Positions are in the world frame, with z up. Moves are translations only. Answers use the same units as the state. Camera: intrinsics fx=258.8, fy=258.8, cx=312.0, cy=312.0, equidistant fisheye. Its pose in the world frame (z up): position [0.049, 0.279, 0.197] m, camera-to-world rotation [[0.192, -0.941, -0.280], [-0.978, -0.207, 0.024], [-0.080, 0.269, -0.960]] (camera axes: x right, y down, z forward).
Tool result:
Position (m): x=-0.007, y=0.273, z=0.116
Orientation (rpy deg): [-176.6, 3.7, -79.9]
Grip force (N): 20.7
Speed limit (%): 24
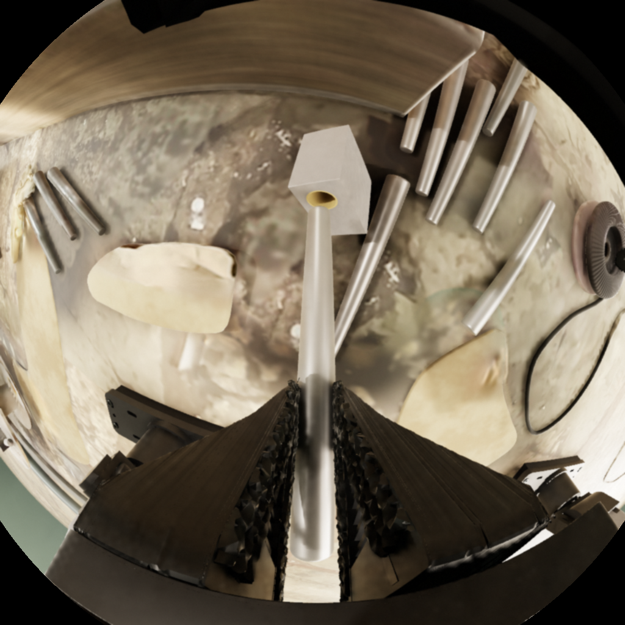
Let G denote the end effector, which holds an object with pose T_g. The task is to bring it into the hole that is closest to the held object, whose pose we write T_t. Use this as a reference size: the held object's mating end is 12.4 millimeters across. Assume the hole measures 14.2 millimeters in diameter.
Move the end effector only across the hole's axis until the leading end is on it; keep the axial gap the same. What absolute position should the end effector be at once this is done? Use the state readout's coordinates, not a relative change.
x=-0.009, y=0.273, z=0.113
